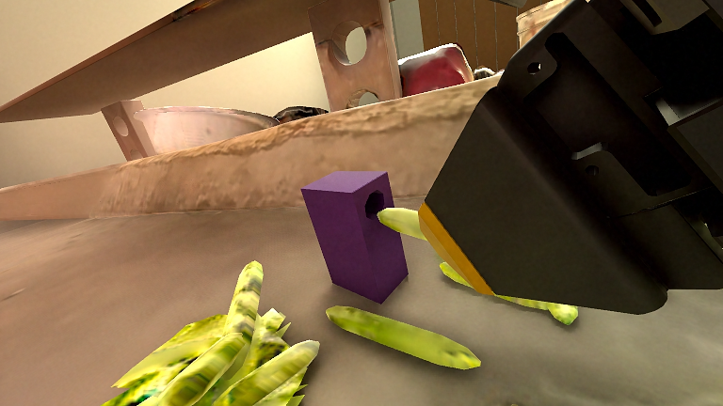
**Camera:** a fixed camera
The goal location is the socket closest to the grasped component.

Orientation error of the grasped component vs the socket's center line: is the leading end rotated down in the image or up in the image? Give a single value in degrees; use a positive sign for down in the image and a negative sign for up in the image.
-5
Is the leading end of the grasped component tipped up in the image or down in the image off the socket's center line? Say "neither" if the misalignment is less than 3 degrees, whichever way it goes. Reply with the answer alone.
Up
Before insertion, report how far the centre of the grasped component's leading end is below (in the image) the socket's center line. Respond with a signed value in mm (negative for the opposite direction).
4.7
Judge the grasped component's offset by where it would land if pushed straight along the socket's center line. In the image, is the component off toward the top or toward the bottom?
Bottom
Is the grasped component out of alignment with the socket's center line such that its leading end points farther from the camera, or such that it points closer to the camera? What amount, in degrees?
4 degrees closer
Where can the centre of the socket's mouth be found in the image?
(375, 204)
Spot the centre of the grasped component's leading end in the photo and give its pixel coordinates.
(378, 213)
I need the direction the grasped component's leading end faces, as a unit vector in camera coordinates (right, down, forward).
[-0.76, -0.19, 0.62]
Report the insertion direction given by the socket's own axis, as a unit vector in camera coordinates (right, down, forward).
[-0.73, -0.08, 0.68]
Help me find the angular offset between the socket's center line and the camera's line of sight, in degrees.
50
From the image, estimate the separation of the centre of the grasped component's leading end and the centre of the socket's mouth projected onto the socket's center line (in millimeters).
1.0
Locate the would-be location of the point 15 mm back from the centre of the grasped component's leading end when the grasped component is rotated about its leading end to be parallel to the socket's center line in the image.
(400, 217)
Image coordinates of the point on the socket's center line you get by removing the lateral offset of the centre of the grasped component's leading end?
(376, 205)
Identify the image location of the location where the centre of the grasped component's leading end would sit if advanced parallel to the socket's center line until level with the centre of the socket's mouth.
(376, 213)
